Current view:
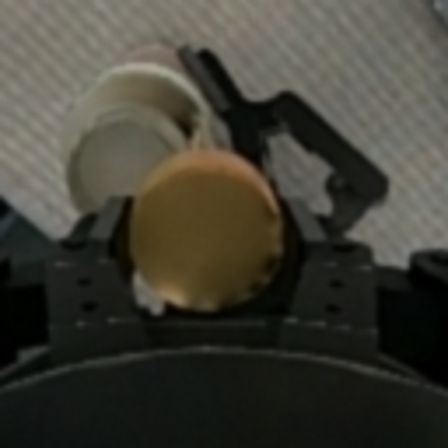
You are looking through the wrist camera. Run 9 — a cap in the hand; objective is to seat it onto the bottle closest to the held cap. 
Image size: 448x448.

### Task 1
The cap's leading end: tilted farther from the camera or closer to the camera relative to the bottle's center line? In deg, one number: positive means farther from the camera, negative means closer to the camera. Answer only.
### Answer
1
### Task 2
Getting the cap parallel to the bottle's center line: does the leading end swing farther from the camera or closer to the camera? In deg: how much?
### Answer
closer, 1 degree
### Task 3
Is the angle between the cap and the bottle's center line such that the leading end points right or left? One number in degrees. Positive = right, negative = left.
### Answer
0
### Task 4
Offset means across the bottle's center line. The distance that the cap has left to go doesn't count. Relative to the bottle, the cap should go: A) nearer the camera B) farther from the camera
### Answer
A
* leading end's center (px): [205, 219]
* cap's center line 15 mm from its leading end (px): [205, 237]
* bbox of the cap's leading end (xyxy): [133, 148, 276, 284]
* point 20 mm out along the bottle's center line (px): [116, 201]
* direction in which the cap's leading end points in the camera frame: [0.02, -0.31, 0.95]
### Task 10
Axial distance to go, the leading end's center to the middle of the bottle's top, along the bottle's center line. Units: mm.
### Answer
Can't tell exactly from this far: roughly 0 to 19 mm. A closer look would settle it.
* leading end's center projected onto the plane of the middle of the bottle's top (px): [204, 212]
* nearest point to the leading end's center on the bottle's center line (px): [122, 186]
